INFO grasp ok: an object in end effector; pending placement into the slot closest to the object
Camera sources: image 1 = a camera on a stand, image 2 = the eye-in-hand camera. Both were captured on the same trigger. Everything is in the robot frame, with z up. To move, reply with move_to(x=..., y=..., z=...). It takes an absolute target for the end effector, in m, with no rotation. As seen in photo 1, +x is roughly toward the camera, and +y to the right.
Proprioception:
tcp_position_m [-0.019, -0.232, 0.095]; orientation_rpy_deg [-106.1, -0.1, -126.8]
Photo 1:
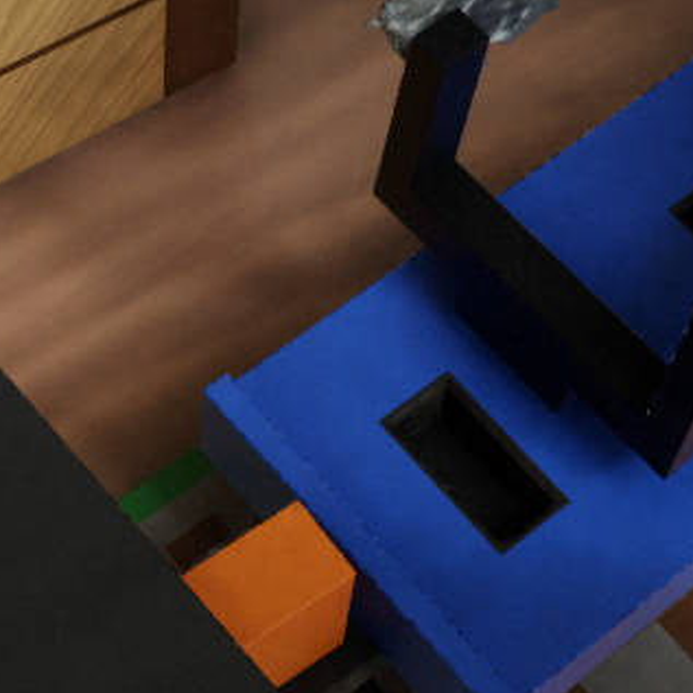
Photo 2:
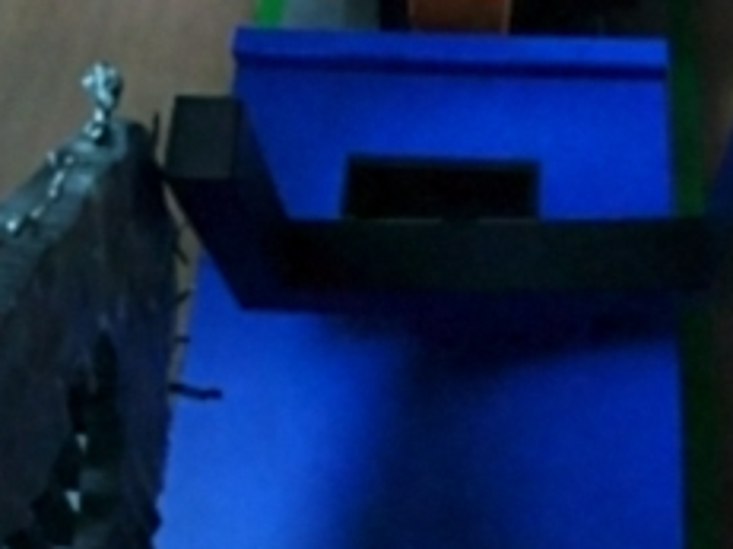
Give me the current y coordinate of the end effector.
-0.232
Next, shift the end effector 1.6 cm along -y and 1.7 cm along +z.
move_to(x=-0.019, y=-0.248, z=0.112)
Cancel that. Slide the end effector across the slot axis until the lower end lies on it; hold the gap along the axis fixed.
move_to(x=-0.003, y=-0.236, z=0.095)
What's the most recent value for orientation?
[-106.1, -0.1, -126.8]
